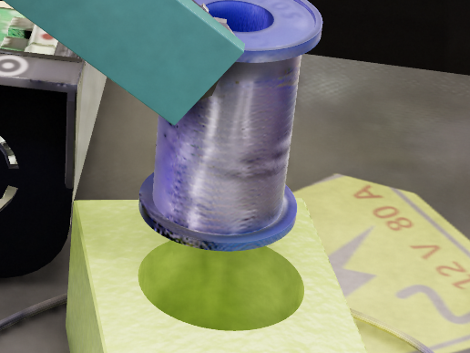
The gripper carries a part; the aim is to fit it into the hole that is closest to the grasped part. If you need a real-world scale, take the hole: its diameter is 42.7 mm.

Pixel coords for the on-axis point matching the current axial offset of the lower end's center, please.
[230, 211]
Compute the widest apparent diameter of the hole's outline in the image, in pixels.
167 px
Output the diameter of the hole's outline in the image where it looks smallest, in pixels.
94 px
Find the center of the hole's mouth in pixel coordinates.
[222, 280]
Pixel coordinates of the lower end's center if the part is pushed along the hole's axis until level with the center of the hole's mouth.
[209, 276]
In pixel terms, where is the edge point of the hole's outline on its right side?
[305, 290]
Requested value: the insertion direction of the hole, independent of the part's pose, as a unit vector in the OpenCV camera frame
[-0.12, 0.84, 0.52]
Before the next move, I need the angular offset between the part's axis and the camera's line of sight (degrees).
59°
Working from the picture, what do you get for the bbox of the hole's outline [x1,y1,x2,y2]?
[138, 234, 304, 331]
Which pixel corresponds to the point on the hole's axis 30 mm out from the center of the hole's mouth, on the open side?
[234, 180]
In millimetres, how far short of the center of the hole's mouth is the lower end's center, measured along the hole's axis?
21 mm
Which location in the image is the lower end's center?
[218, 208]
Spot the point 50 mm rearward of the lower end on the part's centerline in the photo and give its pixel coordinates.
[233, 24]
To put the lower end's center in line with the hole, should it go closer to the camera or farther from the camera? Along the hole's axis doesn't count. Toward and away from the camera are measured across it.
Closer
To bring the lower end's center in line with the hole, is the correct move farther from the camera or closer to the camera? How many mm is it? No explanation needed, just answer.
Closer, 1 mm
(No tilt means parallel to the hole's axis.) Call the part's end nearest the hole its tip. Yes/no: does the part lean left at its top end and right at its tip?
yes
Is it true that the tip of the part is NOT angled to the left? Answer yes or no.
yes
